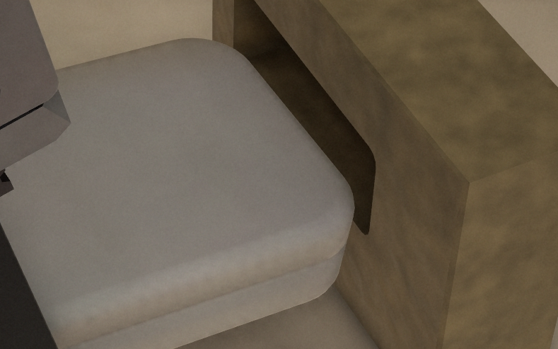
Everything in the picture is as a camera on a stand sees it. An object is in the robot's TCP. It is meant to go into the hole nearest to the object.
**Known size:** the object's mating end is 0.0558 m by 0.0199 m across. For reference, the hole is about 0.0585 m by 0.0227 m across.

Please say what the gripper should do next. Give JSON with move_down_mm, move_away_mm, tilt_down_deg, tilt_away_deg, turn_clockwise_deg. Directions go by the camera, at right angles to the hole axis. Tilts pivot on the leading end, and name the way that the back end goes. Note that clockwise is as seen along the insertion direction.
{"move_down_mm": -8.0, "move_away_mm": 17.1, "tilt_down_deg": 2, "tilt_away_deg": 7, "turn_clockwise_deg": -2}
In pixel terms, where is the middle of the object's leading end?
(289, 151)
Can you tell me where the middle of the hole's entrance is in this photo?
(299, 104)
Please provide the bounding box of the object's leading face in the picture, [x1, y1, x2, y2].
[224, 38, 364, 268]
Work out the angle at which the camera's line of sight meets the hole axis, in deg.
68°
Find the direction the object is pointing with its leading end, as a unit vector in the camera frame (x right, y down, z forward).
[0.85, -0.27, 0.45]
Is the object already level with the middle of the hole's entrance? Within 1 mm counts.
no
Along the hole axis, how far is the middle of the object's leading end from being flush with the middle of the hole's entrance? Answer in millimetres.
11.7 mm
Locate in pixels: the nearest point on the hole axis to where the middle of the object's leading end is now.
(247, 121)
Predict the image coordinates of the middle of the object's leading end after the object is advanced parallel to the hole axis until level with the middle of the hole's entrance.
(344, 132)
